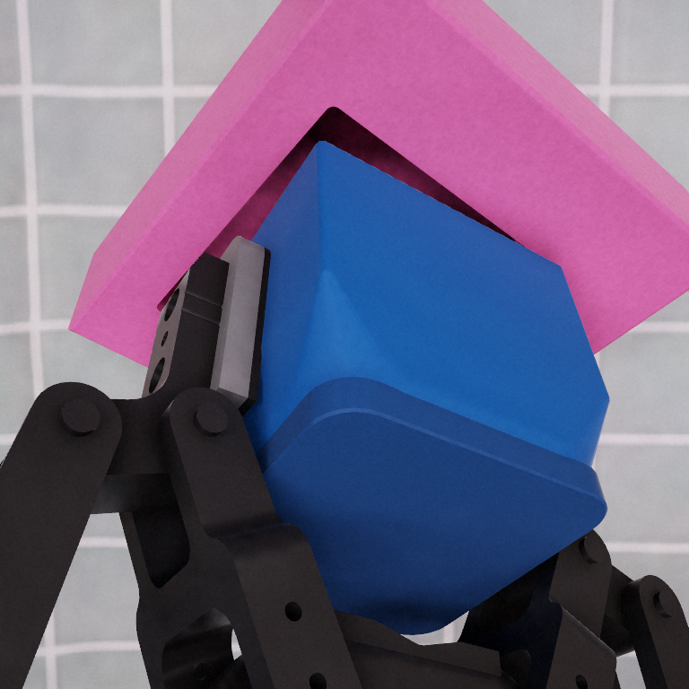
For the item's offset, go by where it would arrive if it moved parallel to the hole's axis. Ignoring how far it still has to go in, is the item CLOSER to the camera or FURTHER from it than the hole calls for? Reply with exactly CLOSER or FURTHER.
FURTHER
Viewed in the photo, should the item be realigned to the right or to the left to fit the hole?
Left
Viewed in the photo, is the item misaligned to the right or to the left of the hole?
Right
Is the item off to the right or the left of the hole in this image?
The right
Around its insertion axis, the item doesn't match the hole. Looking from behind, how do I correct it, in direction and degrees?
Clockwise by 7°
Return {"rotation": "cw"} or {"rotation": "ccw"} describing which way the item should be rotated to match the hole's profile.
{"rotation": "cw"}
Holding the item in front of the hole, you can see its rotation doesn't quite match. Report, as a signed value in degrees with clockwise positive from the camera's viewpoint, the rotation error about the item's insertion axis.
-7 degrees
